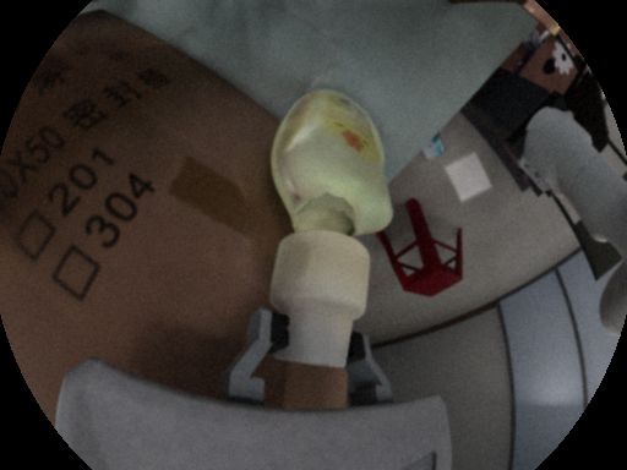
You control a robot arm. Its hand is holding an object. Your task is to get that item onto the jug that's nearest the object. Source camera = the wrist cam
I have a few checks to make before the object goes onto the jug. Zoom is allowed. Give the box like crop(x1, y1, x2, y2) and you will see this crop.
crop(190, 100, 480, 390)
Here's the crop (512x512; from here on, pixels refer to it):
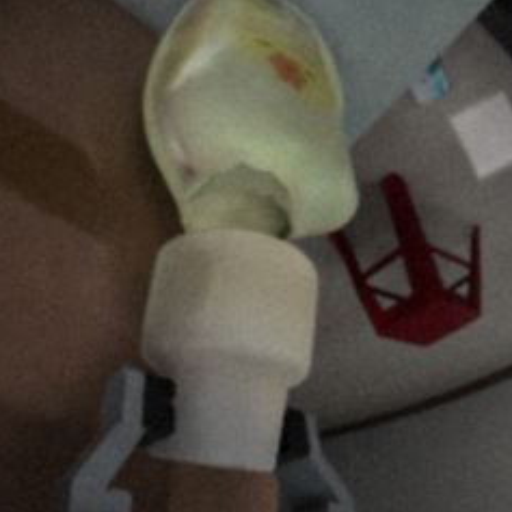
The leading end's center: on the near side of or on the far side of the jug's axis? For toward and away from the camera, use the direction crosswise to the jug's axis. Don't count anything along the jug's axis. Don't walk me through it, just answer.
near side
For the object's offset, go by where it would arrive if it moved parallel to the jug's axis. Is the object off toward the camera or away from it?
toward
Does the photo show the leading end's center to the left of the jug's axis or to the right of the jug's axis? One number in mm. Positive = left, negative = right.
-0.7
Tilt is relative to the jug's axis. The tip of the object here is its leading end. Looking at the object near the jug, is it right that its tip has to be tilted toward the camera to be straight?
No
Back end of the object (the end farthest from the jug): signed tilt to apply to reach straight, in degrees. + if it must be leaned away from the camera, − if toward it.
-6°
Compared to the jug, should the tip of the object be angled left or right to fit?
Left.
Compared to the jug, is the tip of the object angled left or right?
Right.
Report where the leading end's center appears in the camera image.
[236, 272]
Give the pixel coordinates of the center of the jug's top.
[238, 227]
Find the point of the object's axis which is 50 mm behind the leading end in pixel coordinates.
[217, 411]
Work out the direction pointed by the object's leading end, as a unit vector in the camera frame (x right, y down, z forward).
[0.14, -0.83, 0.55]
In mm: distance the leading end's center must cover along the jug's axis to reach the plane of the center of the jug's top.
37.7 mm
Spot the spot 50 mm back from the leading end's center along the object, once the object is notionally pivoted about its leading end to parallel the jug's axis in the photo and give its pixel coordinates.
[225, 409]
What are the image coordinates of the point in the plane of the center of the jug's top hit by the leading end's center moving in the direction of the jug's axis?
[242, 198]
